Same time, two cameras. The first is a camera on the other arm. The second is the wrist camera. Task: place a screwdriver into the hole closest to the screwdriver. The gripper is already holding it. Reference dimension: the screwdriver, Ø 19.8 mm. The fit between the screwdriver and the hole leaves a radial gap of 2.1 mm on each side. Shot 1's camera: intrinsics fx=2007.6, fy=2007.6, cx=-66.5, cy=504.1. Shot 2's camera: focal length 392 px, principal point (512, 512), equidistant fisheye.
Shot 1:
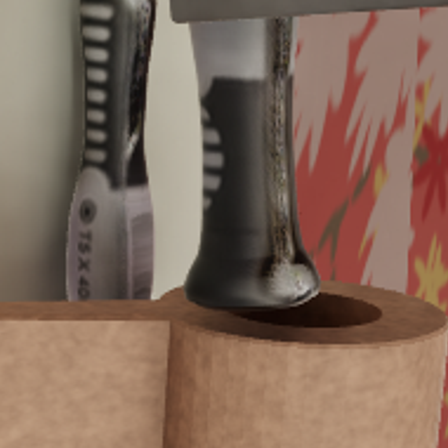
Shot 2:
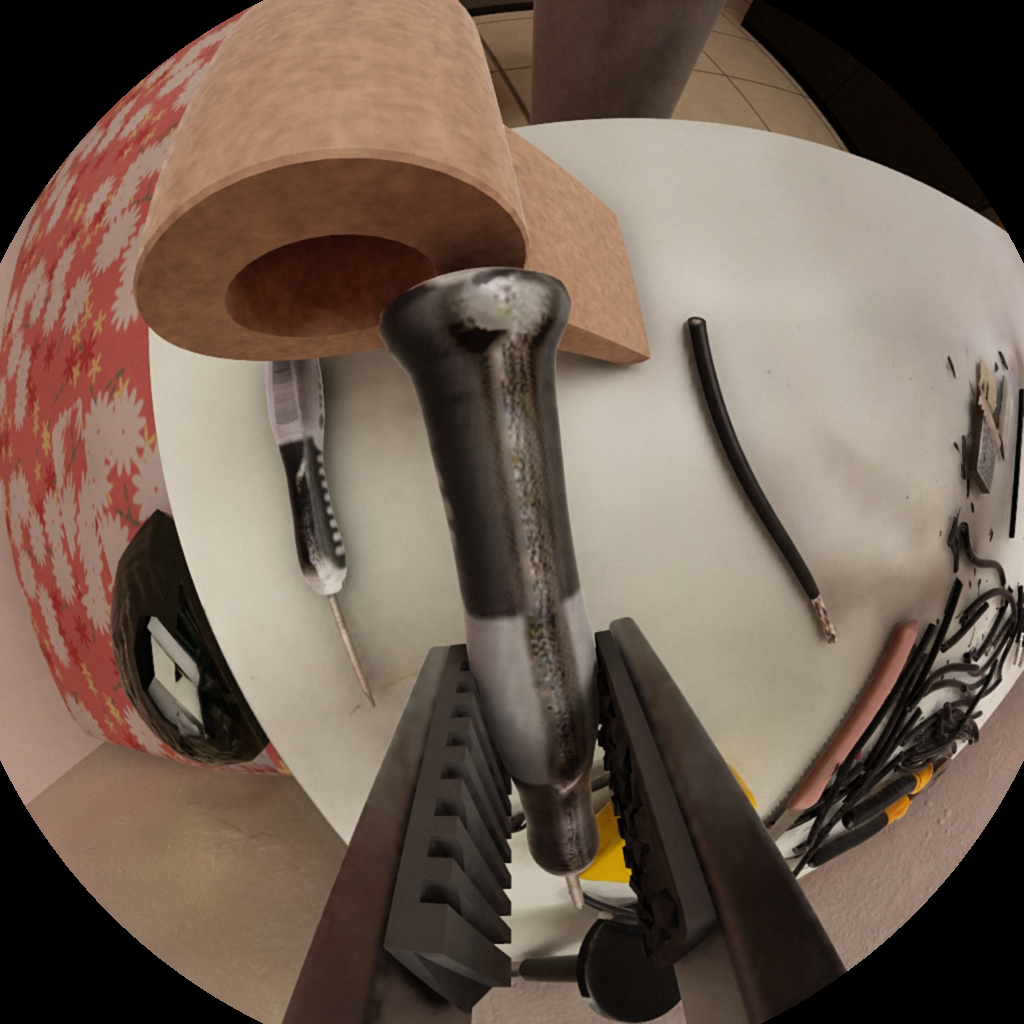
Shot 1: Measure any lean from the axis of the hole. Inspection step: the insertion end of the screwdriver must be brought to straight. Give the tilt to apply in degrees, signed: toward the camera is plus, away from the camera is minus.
-2°
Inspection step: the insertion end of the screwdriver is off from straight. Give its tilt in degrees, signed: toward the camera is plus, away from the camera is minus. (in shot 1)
2°
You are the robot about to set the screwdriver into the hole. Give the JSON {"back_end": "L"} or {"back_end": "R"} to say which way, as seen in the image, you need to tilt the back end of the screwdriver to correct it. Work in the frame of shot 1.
{"back_end": "R"}
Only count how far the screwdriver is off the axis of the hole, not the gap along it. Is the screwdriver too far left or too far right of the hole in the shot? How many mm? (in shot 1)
Left, 7.2 mm
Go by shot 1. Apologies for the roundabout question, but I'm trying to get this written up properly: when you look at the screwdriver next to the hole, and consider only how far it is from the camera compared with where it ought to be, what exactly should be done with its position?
Move it farther from the camera
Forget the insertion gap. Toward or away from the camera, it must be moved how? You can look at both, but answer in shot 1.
Away from the camera
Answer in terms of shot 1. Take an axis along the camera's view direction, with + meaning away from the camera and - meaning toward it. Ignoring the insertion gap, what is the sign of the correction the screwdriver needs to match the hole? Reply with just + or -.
+
